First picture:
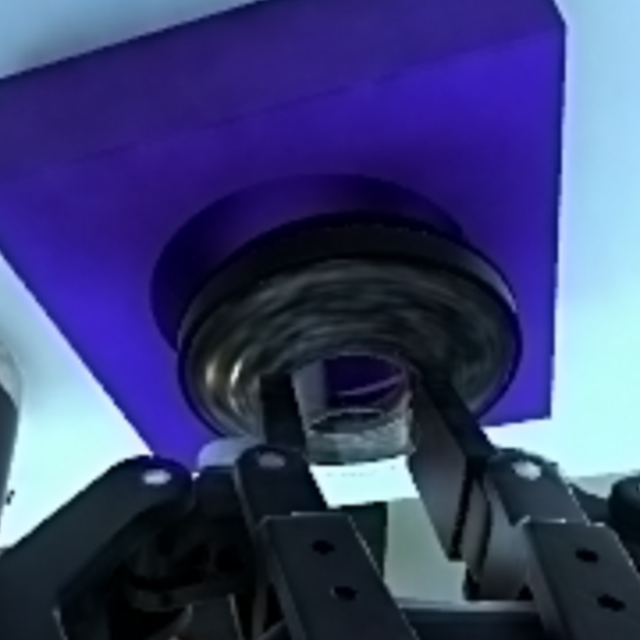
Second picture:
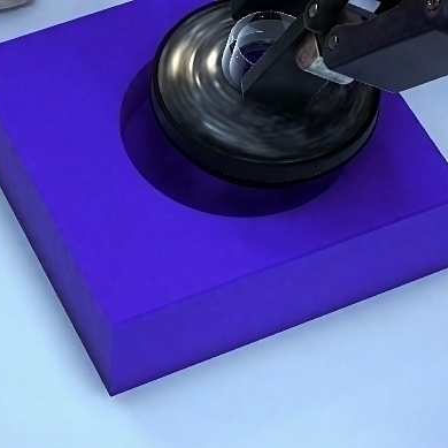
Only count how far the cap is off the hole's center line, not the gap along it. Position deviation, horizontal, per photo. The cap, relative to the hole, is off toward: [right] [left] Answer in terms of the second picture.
Right
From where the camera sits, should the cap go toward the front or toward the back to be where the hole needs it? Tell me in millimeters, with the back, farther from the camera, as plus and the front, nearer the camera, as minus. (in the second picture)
+3.8 mm
